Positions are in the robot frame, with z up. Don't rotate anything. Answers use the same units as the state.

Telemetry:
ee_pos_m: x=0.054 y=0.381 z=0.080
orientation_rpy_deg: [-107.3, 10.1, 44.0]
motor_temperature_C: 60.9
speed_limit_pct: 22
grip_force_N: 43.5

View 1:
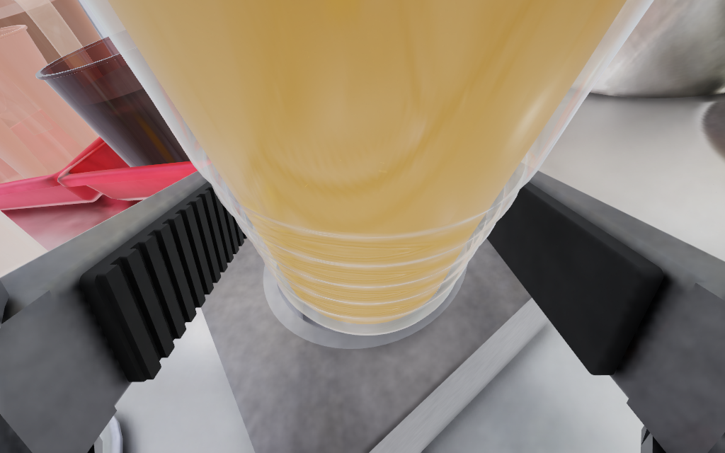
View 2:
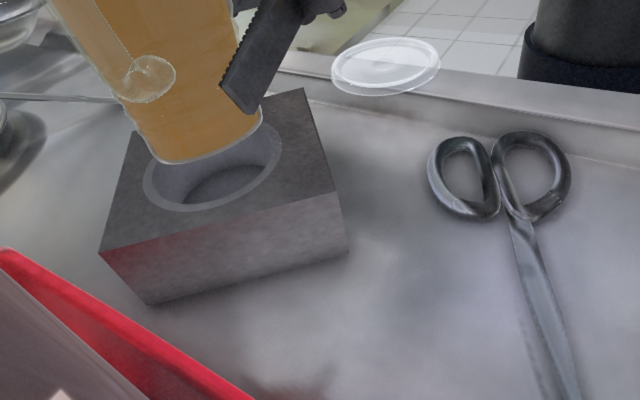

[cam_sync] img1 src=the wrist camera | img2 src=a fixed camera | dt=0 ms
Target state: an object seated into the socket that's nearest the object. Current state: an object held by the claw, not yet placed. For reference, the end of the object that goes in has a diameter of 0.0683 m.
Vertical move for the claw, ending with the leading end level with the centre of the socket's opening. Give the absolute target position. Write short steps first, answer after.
Now at x=0.054 y=0.381 z=0.080
Move by x=0.000 y=0.000 z=-0.009
x: 0.054 + 0.000 = 0.054
y: 0.381 + 0.000 = 0.381
z: 0.080 - 0.009 = 0.071
=> x=0.054 y=0.381 z=0.071
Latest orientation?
[-107.3, 10.1, 44.0]
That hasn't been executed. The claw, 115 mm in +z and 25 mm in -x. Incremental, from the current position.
x=-0.025 y=0.000 z=0.115
